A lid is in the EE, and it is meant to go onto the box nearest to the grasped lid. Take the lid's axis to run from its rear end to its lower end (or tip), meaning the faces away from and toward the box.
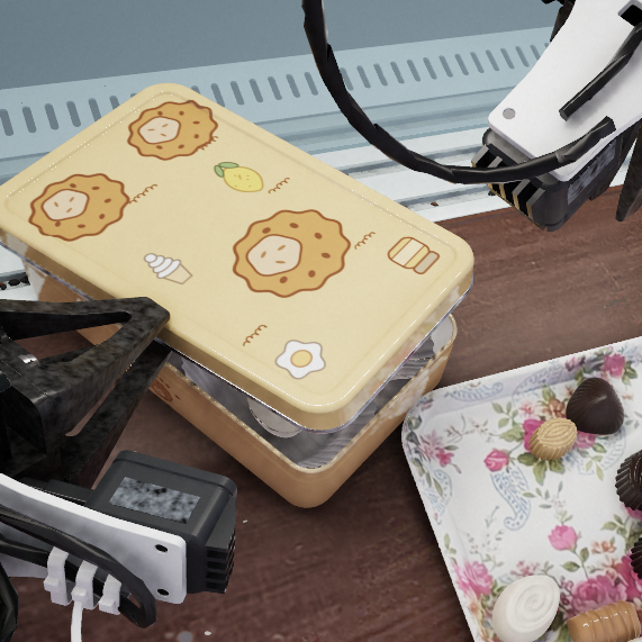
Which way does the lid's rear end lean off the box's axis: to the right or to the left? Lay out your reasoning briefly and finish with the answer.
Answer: Lower end at (241, 253)
10 mm back along its center line: (238, 238)
If it were straight, that would be at (241, 241)
The difference has a component of 2.4 px to the left
At about 2.32 px/mm, that's 2.4 / 2.32 = 1.0 mm
Its rear end leans asin(1.0 / 10) = 6° that way, so its lower end points to the right
So: Left
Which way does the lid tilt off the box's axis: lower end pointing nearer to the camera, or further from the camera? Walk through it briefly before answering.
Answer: Lower end at (241, 253)
10 mm back along its center line: (238, 238)
If it were straight, that would be at (241, 241)
The difference has a component of 2.7 px further from the camera
At about 1.84 px/mm, that's 2.7 / 1.84 = 1.5 mm
Its rear end leans asin(1.5 / 10) = 9° that way, so its lower end points nearer to the camera
So: Nearer
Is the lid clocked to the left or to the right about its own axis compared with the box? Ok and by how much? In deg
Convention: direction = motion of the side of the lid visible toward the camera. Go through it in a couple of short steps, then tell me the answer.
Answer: Across its lower end, its midline runs from (146, 336) to (323, 182)
Matched to the box, that would run from (140, 332) to (329, 185)
So it's rolled about 3° to the right
So: 3° right
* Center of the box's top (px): (244, 280)
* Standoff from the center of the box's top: 21.5 mm
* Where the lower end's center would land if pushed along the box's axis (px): (242, 278)
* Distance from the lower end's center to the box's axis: 1.5 mm
